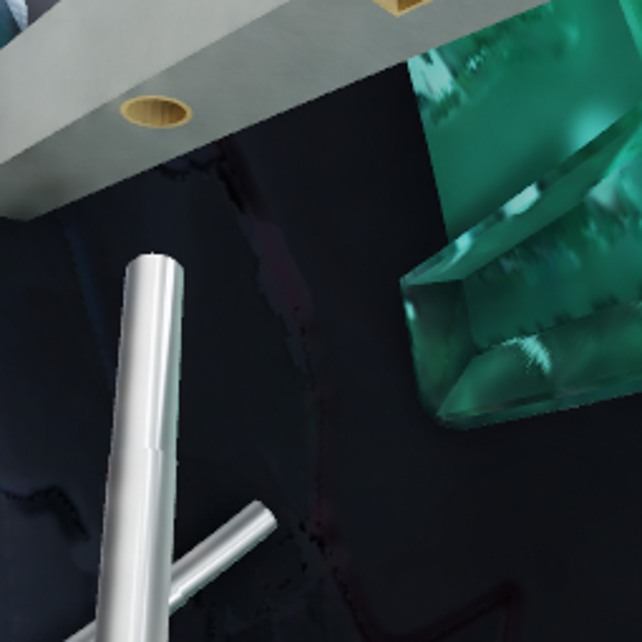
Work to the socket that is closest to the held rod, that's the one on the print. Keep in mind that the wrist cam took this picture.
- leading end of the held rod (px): (154, 267)
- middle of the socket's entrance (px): (156, 112)
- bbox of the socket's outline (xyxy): [126, 98, 185, 125]
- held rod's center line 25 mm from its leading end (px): (146, 399)
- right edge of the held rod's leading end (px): (183, 268)
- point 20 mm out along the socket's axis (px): (149, 211)
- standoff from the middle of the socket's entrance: 31 mm
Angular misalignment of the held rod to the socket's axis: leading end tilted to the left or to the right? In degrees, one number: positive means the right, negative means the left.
0
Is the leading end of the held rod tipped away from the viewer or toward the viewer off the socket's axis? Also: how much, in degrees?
18 degrees away
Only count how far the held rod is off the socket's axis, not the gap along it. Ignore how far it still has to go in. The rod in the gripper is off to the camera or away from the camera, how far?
To the camera, 2 mm.
